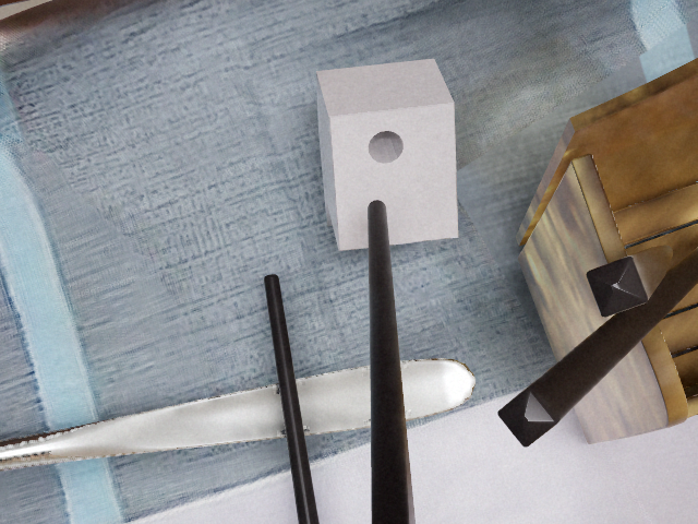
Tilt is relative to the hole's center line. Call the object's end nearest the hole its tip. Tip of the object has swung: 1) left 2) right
2

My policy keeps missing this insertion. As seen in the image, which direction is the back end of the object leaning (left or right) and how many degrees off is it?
Left, 5 degrees

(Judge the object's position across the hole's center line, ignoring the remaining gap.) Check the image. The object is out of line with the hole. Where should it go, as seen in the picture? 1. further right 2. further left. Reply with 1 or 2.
1

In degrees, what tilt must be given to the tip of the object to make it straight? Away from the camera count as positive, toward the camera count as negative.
-6°

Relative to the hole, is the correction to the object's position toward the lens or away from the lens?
Toward the lens

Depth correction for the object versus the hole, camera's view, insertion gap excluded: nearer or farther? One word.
nearer
